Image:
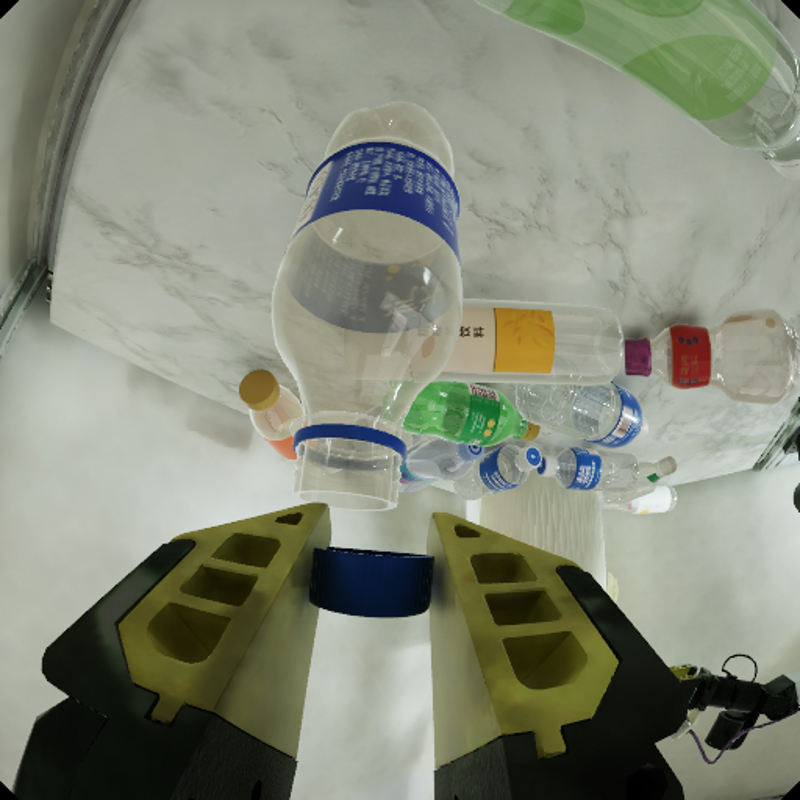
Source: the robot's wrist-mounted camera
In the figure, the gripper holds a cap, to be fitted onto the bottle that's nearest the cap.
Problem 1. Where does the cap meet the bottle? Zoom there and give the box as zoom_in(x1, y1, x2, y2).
zoom_in(260, 380, 580, 700)
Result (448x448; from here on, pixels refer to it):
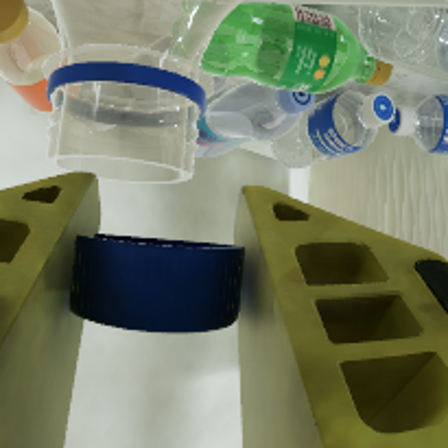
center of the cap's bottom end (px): (157, 241)
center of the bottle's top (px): (118, 172)
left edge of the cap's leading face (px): (69, 232)
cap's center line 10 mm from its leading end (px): (152, 301)
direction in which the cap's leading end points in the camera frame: [0.07, -0.93, 0.36]
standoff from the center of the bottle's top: 11.1 mm
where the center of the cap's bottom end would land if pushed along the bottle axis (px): (162, 174)
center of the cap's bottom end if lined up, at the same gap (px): (111, 237)

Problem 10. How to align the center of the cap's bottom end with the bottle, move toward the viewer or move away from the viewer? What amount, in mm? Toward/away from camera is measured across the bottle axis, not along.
Unclear from this view: somewhere between 2.0 mm toward and 9.0 mm away. I'd look again from closer, or from another side.

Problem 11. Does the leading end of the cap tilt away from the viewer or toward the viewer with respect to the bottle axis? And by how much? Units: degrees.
4° toward

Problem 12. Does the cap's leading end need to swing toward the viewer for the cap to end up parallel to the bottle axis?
no

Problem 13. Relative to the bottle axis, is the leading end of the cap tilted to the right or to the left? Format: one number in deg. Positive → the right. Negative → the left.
-1

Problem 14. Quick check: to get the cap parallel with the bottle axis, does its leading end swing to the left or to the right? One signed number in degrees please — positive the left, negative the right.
-1
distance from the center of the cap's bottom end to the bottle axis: 7.7 mm
